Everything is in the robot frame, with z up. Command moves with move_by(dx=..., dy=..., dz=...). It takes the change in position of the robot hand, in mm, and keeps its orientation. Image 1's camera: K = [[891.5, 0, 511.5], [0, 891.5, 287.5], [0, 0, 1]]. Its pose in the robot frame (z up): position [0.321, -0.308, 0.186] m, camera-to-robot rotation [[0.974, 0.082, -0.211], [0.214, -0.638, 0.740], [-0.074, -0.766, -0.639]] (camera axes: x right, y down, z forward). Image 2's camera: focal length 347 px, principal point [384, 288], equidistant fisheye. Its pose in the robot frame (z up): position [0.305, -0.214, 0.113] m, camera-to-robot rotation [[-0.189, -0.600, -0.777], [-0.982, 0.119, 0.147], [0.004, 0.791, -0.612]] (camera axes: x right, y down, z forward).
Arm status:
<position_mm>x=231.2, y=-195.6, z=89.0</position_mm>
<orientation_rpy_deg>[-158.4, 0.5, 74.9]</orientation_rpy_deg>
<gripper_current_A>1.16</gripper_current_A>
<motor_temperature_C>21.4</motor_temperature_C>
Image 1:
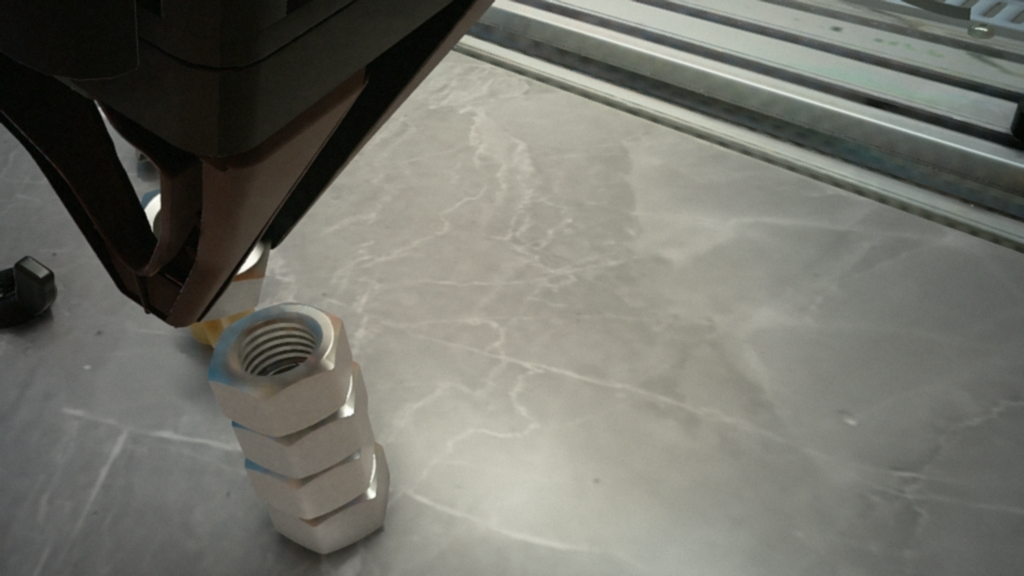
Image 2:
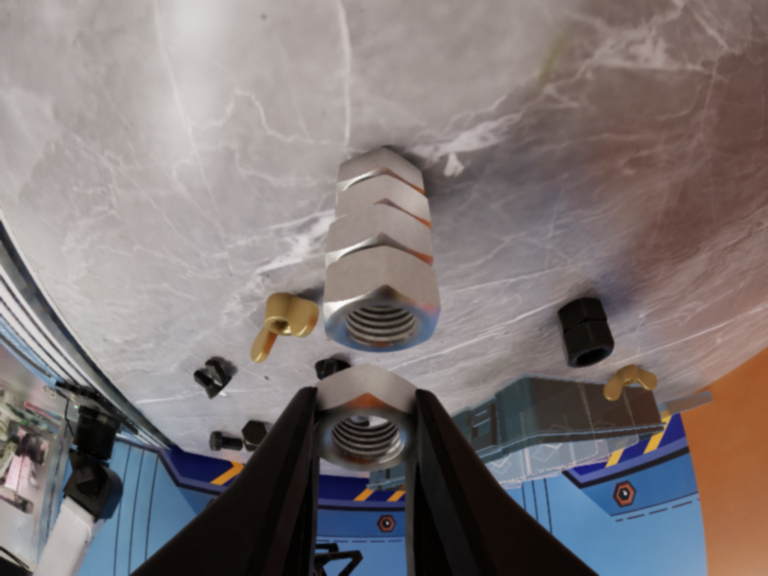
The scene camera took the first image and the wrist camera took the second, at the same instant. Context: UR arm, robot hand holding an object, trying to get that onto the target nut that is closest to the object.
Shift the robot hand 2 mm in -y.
move_by(dx=0.0, dy=-2.0, dz=0.0)

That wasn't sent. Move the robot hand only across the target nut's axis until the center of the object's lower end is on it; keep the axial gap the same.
move_by(dx=15.7, dy=-6.5, dz=0.0)
